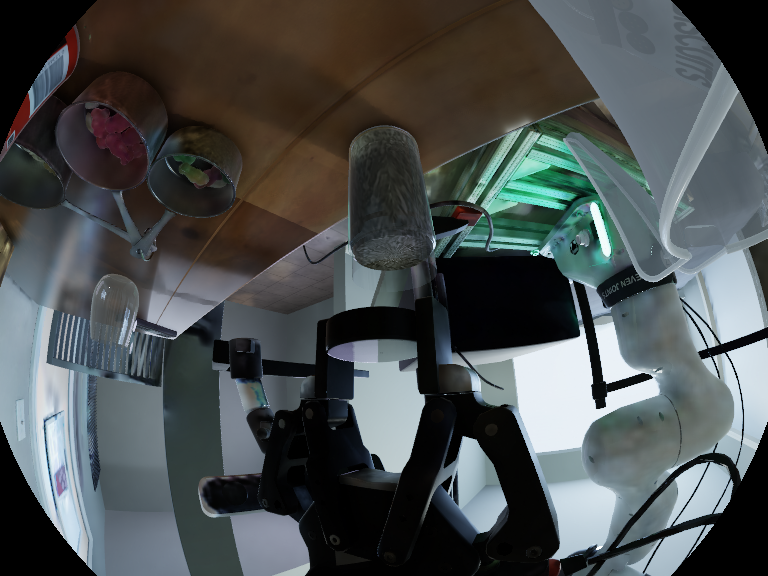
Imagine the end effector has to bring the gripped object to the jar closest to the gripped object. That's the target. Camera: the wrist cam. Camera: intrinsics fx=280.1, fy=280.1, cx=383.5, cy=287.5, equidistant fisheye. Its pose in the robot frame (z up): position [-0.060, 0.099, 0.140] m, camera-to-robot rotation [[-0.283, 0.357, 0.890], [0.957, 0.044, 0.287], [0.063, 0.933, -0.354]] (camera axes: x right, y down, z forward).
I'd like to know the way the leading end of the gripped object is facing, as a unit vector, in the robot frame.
[0.09, 0.05, -0.99]
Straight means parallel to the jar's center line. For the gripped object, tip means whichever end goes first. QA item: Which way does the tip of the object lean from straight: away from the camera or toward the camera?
The tip leans 6° away from the camera.
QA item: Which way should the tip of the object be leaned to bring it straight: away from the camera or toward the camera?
The tip should be leaned 6° toward the camera.
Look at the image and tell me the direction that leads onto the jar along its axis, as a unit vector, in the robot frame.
[0.00, 0.00, -1.00]
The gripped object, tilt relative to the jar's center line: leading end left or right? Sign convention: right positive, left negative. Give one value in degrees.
1
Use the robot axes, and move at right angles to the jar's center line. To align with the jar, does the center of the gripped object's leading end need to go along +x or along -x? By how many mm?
-x, 2.1 mm
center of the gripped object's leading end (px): [377, 325]
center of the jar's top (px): [393, 254]
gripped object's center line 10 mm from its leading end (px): [378, 347]
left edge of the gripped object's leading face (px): [327, 327]
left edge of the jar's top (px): [354, 257]
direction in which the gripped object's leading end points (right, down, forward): [-0.04, -0.89, 0.45]
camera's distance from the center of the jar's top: 13.7 cm
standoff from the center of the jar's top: 34.9 mm
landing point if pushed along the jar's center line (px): [373, 255]
